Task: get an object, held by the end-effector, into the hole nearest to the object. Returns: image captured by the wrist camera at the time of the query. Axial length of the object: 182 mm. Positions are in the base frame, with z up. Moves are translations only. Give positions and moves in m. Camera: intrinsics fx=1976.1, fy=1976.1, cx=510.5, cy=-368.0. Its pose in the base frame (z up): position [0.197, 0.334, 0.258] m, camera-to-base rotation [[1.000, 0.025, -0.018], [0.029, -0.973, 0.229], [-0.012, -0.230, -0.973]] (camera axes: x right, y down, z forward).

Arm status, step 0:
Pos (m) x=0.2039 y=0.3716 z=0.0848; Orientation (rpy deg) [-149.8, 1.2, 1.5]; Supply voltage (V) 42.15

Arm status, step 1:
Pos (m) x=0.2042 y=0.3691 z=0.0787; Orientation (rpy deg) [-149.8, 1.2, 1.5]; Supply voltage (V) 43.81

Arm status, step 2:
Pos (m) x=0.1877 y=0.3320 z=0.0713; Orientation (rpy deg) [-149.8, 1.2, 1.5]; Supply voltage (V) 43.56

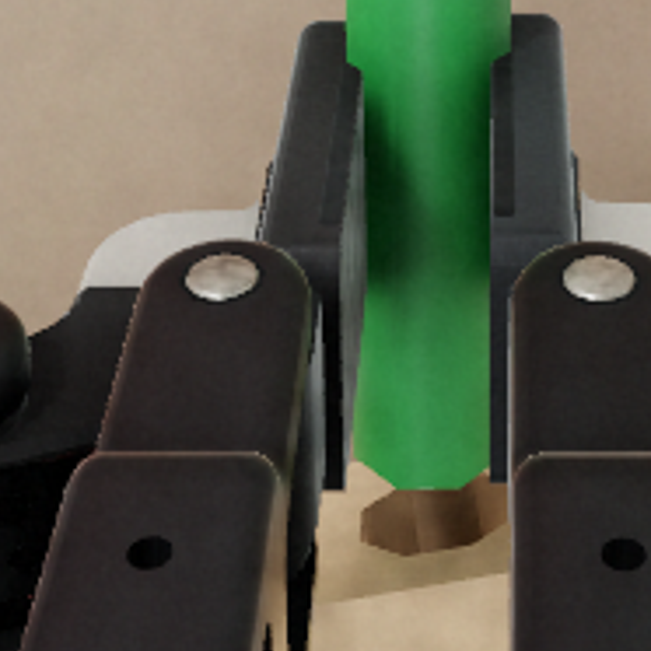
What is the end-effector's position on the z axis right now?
0.0713 m

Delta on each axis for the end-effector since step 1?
x=-0.0165 y=-0.0371 z=-0.0074

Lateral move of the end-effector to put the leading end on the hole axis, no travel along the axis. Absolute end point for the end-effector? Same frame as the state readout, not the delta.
x=0.1870 y=0.3329 z=0.0675

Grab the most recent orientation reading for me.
[-149.8, 1.2, 1.5]
